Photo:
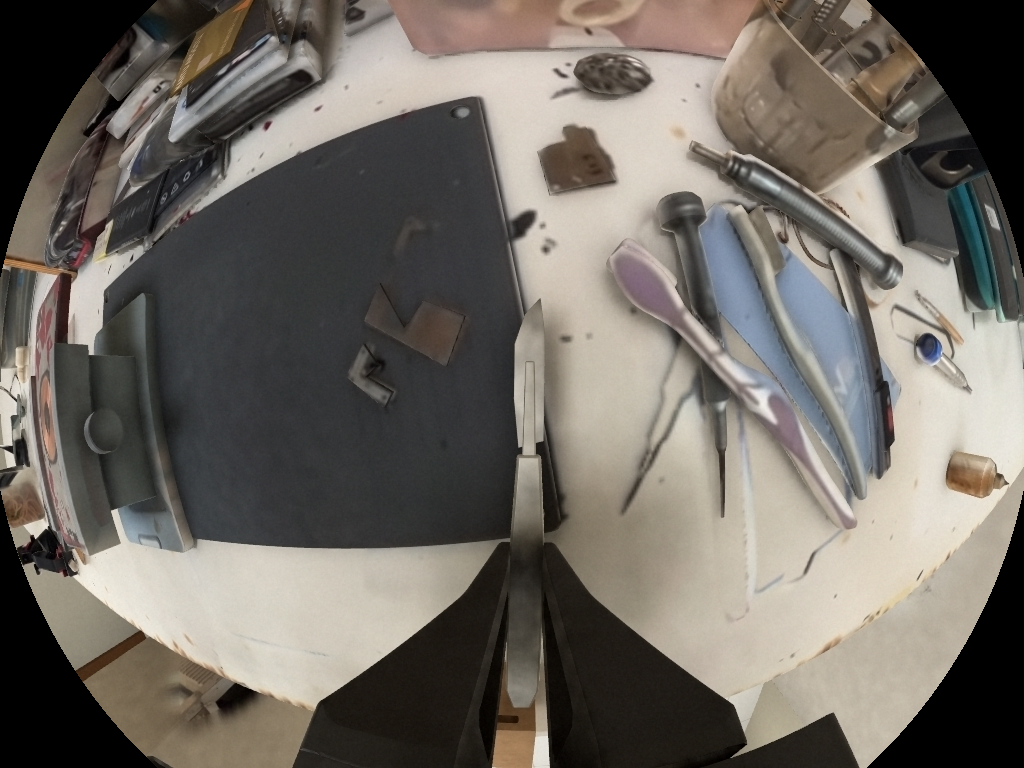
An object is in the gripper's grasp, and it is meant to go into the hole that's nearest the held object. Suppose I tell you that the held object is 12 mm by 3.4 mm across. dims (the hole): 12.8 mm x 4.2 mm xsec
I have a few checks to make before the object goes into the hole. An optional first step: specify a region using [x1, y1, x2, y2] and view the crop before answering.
[440, 600, 570, 730]
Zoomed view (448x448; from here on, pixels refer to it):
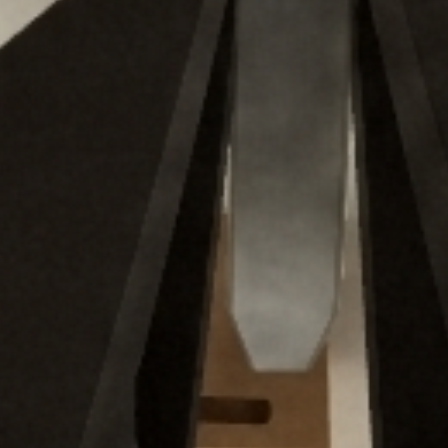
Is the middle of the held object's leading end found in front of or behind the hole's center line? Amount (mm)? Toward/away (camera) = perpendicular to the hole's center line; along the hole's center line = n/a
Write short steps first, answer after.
Leading end at (280, 364), hole at (215, 409)
Gap along the axis ≈ 10.7 mm
Pushed straight in, it lands at (278, 414)
Its miss has a component of 3.5 px toward the viewer
Scale that way ≈ 6.2 px/mm
Offset = 3.5 / 6.2 = 0.6 mm
=> 0.6 mm in front
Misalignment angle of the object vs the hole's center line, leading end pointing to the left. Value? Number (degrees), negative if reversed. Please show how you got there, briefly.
Leading end at (280, 364)
30 mm back along its center line: (287, 177)
If it were straight, that would be at (289, 192)
The difference has a component of 1.6 px to the left
At about 10.27 px/mm, that's 1.6 / 10.27 = 0.2 mm
Its tail end leans asin(0.2 / 30) = 0° that way
=> 0
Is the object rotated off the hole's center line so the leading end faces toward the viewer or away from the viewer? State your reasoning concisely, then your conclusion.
If it were straight, the object would be seen about 38° from end-on
It's seen about 42° from end-on
Its tail end leans 42 - 38 = 4° away from the viewer, so its leading end points toward the viewer
=> Toward
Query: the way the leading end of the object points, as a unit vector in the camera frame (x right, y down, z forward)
[-0.01, 1.00, -0.06]
